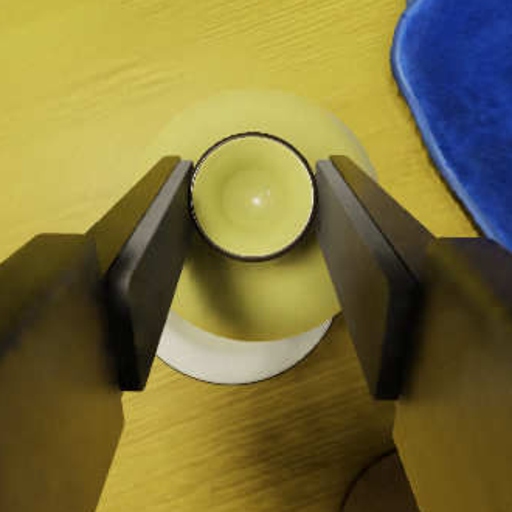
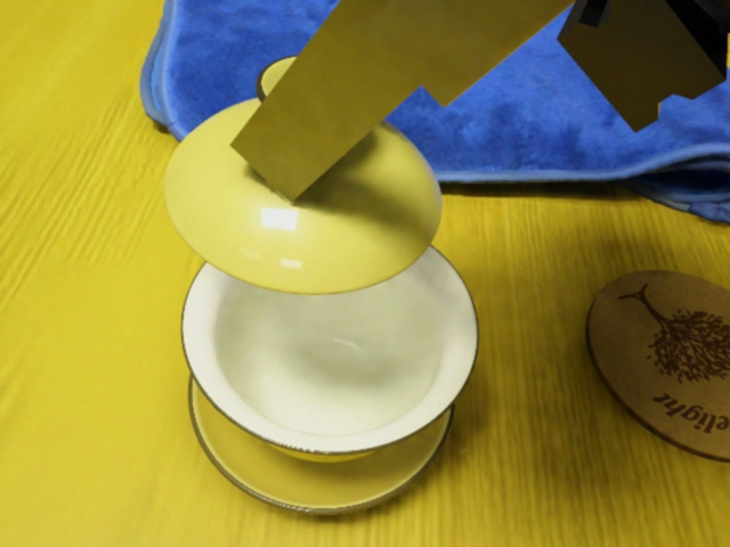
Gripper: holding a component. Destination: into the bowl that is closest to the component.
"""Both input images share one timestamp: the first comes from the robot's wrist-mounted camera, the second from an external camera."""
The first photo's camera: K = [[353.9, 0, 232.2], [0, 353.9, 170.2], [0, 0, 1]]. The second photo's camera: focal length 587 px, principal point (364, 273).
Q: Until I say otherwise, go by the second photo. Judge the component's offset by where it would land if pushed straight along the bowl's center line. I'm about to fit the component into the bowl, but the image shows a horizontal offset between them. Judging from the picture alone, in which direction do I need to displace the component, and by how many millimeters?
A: Right, 10 mm.
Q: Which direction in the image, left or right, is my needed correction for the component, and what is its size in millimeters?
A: Right, 10 mm
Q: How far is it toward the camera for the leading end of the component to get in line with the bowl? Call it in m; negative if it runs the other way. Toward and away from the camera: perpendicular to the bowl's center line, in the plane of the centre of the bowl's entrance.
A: 0.015
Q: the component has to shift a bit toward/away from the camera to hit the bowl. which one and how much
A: toward, 15 mm
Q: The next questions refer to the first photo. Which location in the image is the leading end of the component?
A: (252, 207)
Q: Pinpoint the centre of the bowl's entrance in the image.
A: (229, 257)
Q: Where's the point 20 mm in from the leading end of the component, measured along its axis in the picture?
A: (252, 200)
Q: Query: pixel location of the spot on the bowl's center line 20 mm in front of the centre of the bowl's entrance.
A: (224, 258)
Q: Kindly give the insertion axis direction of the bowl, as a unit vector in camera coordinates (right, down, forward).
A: [0.08, 0.23, 0.97]
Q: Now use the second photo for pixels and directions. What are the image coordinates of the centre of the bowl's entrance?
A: (334, 311)
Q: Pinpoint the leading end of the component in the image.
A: (307, 187)
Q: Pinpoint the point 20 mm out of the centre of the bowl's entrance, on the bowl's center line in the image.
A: (337, 270)
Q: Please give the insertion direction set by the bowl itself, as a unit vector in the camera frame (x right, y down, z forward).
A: [-0.09, 0.64, 0.77]
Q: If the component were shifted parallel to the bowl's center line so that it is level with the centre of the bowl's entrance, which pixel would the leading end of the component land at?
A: (305, 271)
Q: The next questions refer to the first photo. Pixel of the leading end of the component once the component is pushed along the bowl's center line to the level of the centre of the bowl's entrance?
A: (254, 219)
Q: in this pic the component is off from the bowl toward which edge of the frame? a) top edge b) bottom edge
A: a
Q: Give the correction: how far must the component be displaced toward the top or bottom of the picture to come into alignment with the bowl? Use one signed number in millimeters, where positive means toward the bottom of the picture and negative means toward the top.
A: +15 mm
